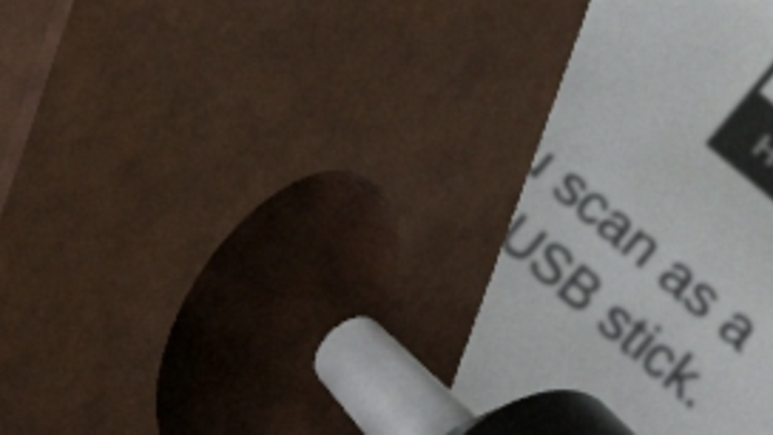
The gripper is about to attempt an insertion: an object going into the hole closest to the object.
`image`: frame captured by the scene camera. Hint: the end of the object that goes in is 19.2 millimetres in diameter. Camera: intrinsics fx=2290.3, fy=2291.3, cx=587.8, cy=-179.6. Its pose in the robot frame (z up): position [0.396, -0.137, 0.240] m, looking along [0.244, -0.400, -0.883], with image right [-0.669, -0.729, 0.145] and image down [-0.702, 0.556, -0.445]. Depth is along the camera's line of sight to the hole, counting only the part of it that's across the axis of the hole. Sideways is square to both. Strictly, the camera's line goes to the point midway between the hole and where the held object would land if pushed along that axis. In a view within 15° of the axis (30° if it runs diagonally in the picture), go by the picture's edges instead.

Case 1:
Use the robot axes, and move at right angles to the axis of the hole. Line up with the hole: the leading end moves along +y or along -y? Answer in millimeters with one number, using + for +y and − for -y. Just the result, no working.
3

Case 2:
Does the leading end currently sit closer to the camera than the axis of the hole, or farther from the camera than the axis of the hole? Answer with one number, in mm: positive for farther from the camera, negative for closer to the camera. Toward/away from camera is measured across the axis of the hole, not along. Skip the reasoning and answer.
6

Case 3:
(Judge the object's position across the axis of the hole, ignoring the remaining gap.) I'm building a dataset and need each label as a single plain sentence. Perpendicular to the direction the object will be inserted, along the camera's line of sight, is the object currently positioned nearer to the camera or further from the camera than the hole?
It is positioned further from the camera.
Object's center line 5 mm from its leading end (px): (385, 389)

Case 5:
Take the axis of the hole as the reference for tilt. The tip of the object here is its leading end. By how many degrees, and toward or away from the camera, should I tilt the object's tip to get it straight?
5 degrees, toward the camera.

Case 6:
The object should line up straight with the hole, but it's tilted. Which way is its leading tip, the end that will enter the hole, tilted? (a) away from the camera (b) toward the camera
a

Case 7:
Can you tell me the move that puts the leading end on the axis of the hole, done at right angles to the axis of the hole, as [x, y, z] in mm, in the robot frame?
[2.1, 2.9, 5.3]
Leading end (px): (344, 346)

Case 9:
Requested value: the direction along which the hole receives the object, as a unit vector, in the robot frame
[0.88, 0.16, -0.44]
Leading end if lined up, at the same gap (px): (295, 331)

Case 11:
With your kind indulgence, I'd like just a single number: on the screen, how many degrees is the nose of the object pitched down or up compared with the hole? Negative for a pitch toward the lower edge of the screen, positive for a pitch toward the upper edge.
+11°

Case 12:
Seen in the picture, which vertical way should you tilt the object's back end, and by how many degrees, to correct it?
Up, 11°
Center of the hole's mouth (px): (284, 324)
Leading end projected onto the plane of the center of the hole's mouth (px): (333, 339)
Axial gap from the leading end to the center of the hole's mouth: 1 mm
